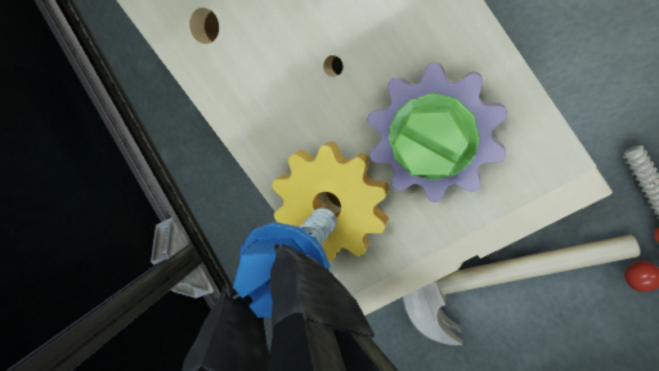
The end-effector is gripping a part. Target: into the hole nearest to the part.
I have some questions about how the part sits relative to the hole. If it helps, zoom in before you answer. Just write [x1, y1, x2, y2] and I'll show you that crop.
[260, 150, 390, 280]
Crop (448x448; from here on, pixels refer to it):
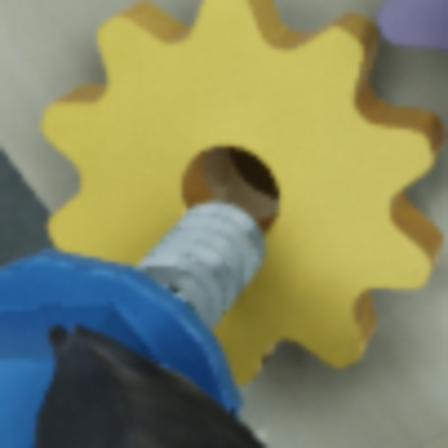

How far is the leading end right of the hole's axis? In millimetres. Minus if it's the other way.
1

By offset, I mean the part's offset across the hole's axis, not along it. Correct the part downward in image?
No

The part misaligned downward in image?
Yes

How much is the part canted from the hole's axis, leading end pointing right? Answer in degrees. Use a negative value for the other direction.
0.2

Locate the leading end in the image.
(228, 239)

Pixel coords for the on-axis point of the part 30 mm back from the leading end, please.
(142, 344)

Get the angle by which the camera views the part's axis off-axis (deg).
29.6°

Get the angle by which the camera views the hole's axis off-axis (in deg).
27.6°

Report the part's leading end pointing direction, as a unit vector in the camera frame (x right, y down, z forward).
[0.31, -0.31, 0.90]

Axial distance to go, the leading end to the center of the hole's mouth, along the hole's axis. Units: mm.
3 mm

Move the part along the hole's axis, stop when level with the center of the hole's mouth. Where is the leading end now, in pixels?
(235, 231)

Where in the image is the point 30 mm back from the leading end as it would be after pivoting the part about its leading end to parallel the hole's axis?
(143, 341)
